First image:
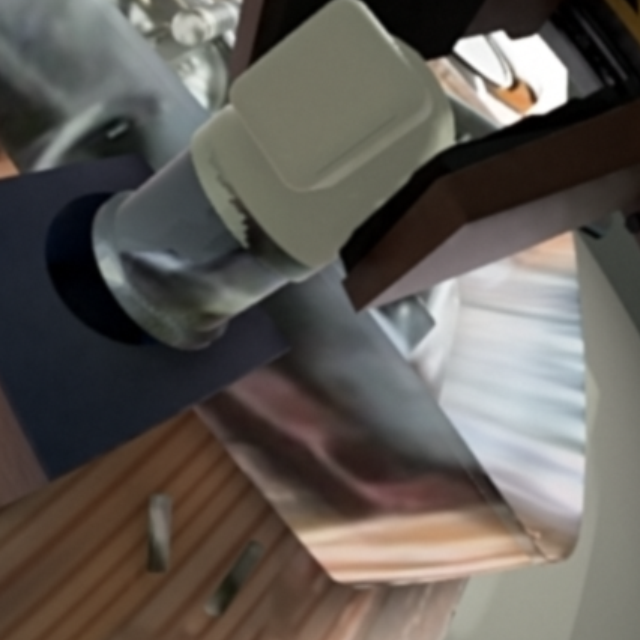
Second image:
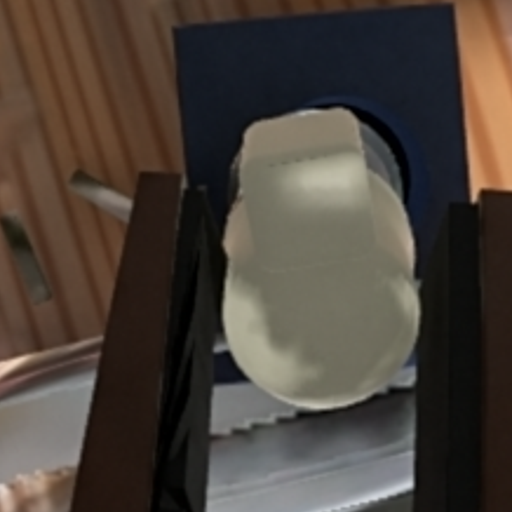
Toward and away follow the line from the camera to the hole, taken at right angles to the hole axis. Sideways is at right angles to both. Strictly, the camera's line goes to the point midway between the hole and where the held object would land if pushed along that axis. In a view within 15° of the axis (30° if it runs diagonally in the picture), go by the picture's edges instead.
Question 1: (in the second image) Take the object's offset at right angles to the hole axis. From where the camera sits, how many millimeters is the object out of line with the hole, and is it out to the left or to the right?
4.0 mm, to the left

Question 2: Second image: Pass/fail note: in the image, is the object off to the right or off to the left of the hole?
Off to the left

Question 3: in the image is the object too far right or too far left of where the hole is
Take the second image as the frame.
too far left

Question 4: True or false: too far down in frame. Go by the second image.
True

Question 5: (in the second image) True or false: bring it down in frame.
False

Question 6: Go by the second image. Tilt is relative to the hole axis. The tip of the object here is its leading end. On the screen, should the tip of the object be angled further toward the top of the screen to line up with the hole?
No

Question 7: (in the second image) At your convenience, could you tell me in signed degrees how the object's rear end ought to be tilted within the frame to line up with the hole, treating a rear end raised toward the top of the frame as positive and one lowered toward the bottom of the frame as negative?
+18.9°
